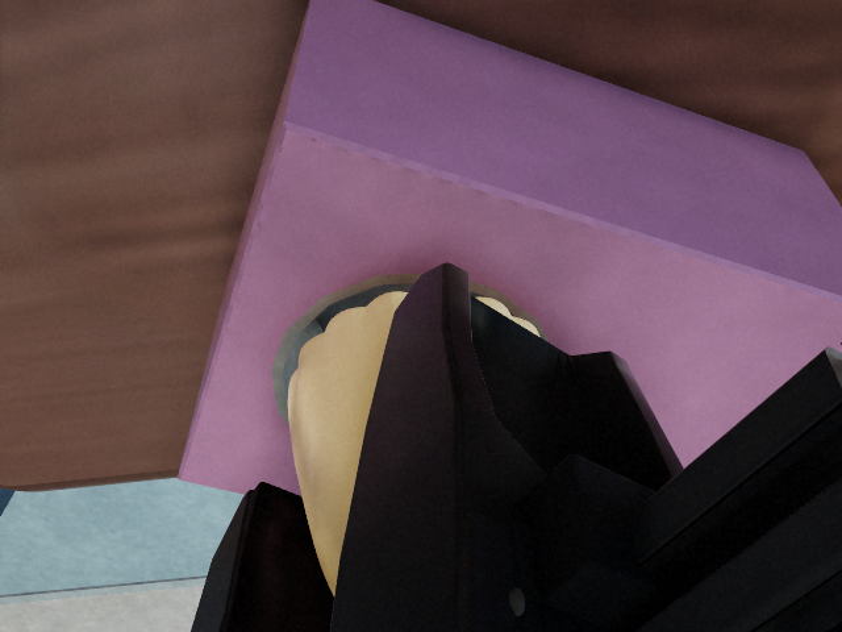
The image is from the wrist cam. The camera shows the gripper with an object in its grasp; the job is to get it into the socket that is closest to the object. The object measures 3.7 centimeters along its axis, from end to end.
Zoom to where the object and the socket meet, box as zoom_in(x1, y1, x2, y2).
zoom_in(170, 152, 650, 632)
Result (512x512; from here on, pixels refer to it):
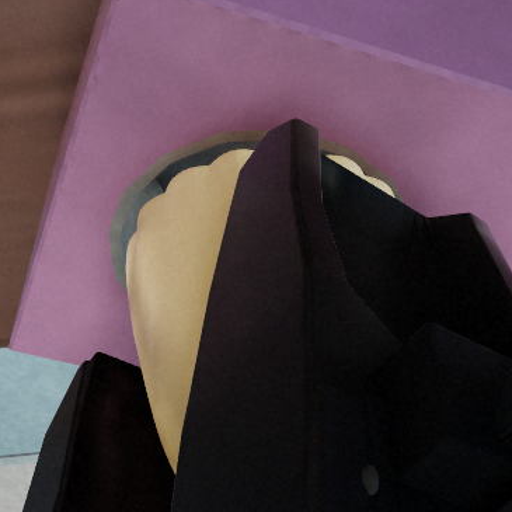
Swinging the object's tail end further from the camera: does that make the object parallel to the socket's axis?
no
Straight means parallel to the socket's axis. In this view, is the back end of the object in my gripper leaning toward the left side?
No
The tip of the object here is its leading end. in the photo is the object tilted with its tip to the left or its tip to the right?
left
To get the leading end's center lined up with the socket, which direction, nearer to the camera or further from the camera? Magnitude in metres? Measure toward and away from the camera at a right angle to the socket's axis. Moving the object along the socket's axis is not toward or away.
0.003 m further
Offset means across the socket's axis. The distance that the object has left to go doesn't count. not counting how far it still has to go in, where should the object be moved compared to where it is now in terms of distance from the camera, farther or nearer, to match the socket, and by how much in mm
farther, 3 mm
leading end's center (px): (269, 250)
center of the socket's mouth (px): (262, 254)
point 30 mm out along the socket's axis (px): (264, 478)
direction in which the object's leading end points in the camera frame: [-0.08, -0.65, 0.75]
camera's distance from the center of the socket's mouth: 11.7 cm
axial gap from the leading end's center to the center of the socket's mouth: 0.002 m
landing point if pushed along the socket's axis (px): (268, 235)
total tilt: 4.8°
